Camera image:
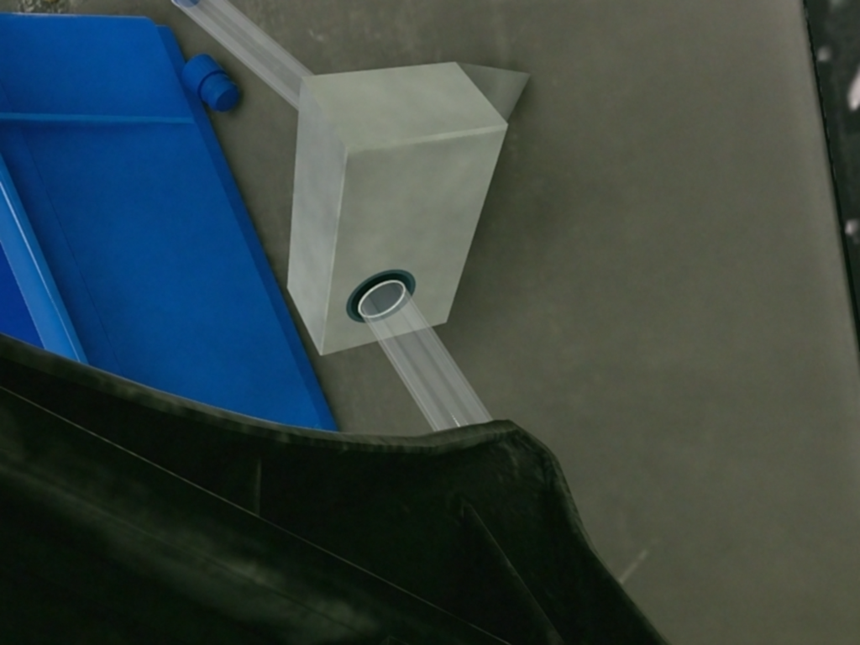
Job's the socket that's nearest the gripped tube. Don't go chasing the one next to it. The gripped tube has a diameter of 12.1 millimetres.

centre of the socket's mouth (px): [381, 296]
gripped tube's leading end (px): [381, 298]
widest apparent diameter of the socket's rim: 66 px
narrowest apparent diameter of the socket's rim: 38 px
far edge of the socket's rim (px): [390, 312]
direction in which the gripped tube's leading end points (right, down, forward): [-0.49, -0.73, 0.47]
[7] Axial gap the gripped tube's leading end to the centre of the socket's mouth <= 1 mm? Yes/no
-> yes
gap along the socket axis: 0.8 mm
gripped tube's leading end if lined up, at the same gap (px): [382, 299]
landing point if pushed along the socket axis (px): [380, 296]
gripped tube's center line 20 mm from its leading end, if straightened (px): [419, 364]
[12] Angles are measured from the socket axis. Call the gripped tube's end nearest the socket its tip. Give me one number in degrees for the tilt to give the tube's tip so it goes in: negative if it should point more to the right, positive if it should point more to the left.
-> -2°
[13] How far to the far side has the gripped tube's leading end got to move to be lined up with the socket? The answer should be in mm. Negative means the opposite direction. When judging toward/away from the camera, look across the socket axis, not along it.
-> 0.4
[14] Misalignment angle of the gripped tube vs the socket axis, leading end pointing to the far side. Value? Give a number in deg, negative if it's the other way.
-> -3
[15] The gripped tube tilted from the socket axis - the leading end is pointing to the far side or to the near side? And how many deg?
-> 3° to the near side
